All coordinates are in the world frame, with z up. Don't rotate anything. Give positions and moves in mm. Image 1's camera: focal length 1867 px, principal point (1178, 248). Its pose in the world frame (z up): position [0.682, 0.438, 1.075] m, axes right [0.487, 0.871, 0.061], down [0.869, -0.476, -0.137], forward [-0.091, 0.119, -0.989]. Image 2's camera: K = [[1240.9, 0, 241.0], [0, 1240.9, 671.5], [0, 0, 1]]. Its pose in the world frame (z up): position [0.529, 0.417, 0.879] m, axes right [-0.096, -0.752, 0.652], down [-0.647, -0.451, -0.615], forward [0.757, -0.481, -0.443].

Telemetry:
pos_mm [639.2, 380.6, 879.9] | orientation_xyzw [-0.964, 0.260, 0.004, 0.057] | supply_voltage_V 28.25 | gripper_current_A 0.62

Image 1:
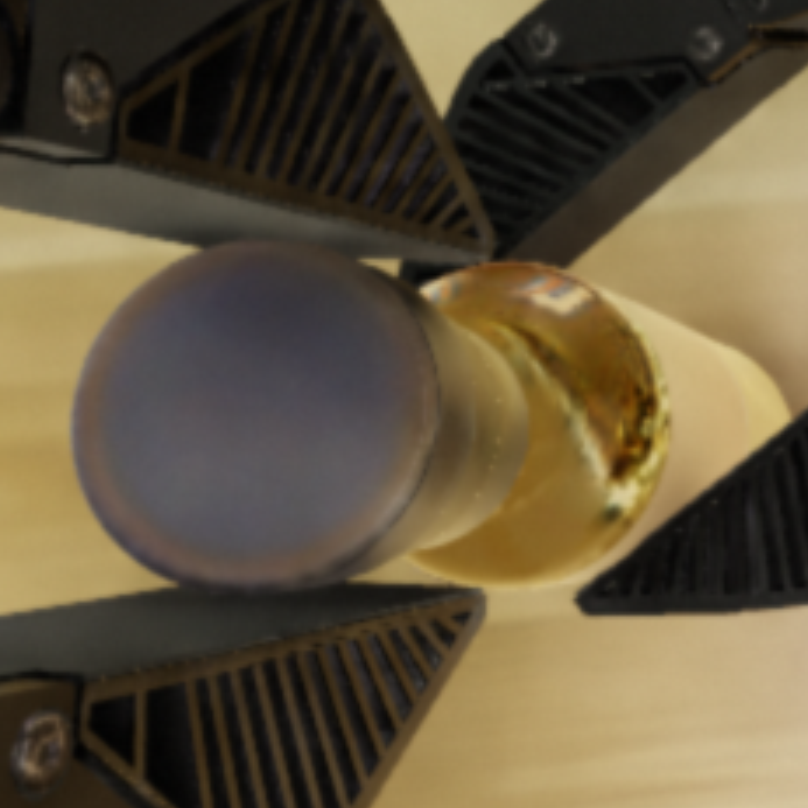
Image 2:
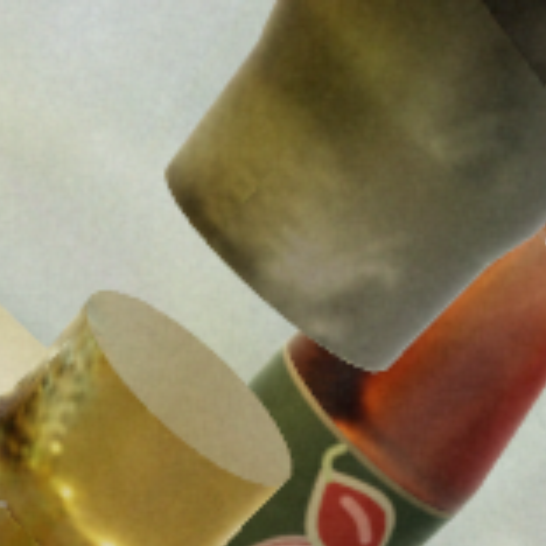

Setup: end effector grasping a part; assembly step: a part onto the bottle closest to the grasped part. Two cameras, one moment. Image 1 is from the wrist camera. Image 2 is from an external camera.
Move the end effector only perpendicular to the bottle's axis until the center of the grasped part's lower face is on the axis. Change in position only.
[-3.3, -0.1, 0.0]
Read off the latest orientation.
[-0.964, 0.260, 0.004, 0.057]
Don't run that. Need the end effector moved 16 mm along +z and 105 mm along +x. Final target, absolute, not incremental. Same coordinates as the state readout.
[744.2, 380.6, 895.9]
